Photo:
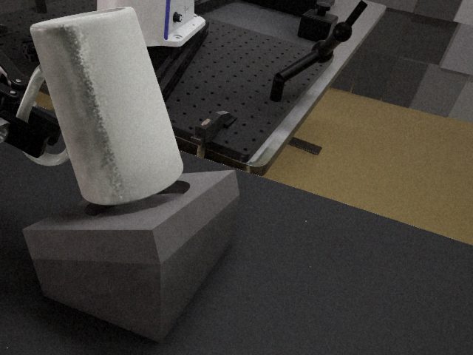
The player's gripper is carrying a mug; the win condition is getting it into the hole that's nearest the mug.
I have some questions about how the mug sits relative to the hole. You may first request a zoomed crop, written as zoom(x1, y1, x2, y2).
zoom(0, 0, 290, 290)
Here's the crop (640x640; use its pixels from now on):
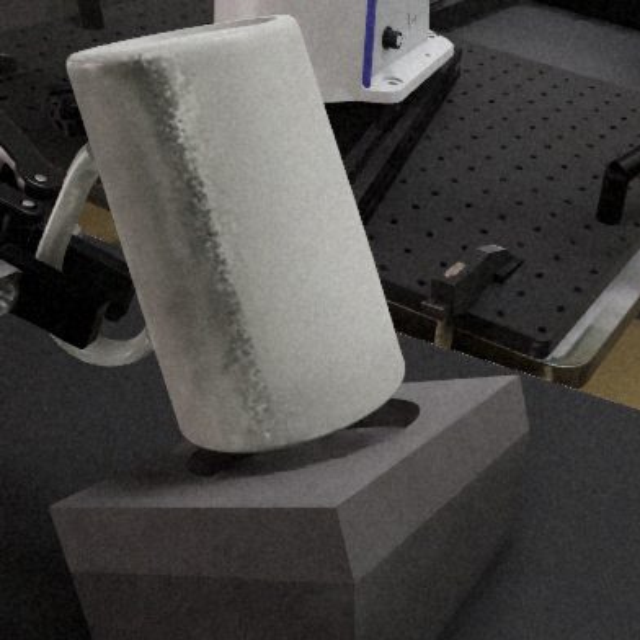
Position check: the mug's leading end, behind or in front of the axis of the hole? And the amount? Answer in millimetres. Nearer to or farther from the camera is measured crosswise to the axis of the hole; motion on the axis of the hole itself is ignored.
Hard to tell from this view: probably between 9.0 mm in front and 2.0 mm behind. A closer look or another angle would help.
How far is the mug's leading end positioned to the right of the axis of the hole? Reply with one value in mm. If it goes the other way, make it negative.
-0.3
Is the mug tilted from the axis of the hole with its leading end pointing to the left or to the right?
right
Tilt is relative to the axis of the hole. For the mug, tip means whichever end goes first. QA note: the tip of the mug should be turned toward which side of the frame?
Left
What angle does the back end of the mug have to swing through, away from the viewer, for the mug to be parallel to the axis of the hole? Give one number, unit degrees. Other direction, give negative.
14
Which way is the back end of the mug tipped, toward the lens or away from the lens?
Toward the lens
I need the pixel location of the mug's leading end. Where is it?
(295, 392)
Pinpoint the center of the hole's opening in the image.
(306, 433)
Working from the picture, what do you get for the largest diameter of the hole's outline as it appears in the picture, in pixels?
241 px
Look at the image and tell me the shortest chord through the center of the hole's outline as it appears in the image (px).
56 px
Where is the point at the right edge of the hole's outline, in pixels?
(418, 405)
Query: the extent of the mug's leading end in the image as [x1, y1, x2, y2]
[180, 341, 404, 455]
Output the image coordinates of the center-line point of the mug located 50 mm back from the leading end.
(255, 268)
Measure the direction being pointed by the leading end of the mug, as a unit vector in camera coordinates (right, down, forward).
[0.14, 0.87, 0.48]
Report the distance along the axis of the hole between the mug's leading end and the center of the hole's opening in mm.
16.5 mm
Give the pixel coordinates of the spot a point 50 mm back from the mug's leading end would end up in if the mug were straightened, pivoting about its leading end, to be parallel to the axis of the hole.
(262, 261)
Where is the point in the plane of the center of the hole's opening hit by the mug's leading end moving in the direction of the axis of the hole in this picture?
(305, 433)
